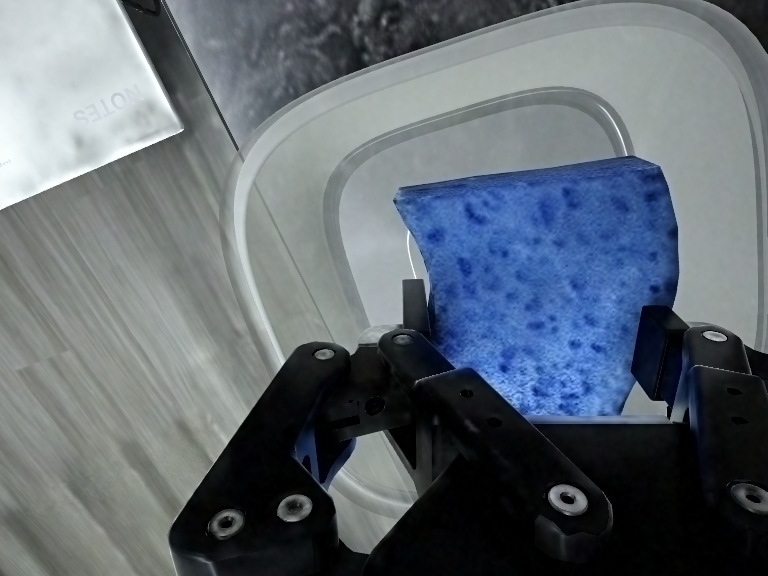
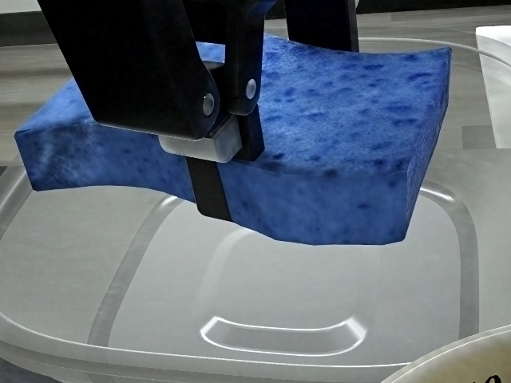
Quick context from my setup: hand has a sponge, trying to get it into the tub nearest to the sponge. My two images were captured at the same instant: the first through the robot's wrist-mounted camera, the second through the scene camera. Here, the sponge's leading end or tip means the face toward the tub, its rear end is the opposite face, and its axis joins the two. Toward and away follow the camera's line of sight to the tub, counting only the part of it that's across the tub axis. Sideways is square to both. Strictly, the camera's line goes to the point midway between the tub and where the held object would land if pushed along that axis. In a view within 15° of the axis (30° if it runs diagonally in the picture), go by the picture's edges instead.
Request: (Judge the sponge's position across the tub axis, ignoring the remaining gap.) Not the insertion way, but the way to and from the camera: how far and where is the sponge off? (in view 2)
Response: 1.5 mm too far from the camera
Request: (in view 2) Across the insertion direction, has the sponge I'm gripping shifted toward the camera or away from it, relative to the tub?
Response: It has shifted away from the camera.
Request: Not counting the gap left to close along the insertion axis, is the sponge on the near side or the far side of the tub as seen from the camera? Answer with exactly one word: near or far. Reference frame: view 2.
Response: far
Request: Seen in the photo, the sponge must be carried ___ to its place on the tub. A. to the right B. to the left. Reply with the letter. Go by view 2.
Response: A
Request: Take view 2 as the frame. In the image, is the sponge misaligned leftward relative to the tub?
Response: Yes
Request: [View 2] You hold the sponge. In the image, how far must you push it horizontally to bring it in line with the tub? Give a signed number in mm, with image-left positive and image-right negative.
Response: -7.9 mm
